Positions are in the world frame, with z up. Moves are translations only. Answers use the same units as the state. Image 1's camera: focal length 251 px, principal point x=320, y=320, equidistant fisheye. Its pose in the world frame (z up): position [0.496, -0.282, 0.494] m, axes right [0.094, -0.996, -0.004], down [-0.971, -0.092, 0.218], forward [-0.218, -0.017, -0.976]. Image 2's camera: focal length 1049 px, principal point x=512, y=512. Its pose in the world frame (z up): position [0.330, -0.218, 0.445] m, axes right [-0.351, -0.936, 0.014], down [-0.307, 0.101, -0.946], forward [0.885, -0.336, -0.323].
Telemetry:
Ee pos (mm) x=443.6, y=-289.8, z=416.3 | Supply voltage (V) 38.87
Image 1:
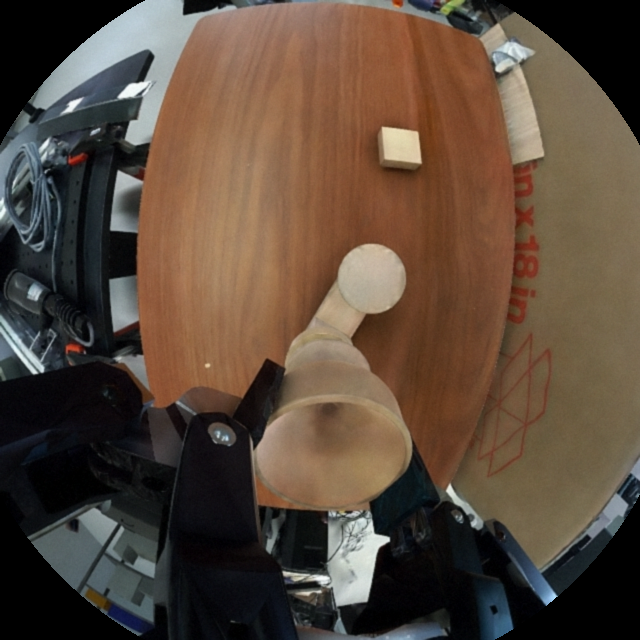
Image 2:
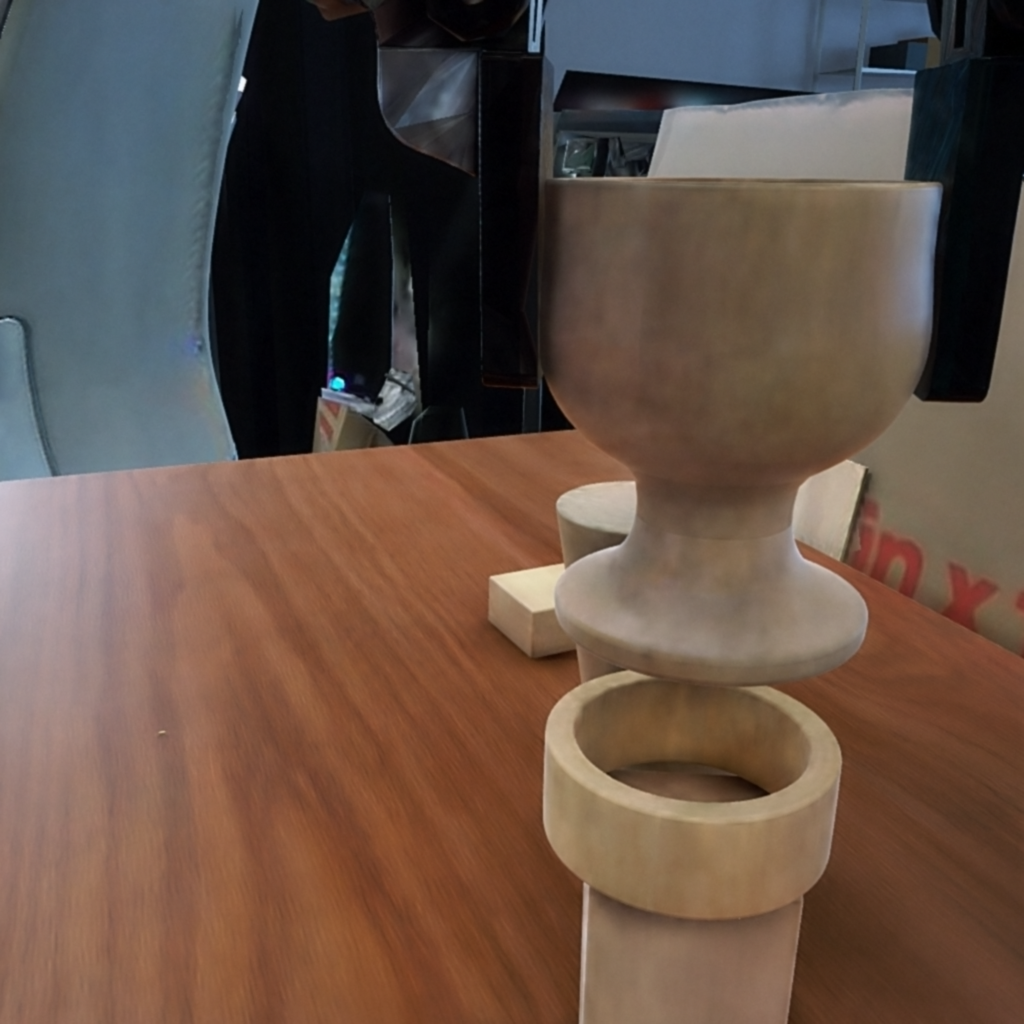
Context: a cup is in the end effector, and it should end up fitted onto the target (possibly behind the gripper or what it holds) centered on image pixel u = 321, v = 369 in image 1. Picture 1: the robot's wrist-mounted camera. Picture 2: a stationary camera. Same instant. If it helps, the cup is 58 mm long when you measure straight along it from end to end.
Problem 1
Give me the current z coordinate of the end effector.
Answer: 416.3

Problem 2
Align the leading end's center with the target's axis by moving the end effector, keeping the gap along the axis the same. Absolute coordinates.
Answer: x=441.3, y=-287.4, z=416.3

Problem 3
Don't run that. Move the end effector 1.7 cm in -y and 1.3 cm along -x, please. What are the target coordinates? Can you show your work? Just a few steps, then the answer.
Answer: Now at x=443.6, y=-289.8, z=416.3
Move by x=-13.0, y=-17.0, z=0.0
x: 443.6 - 13.0 = 430.6
y: -289.8 - 17.0 = -306.8
z: 416.3 + 0.0 = 416.3
Final answer: x=430.6, y=-306.8, z=416.3
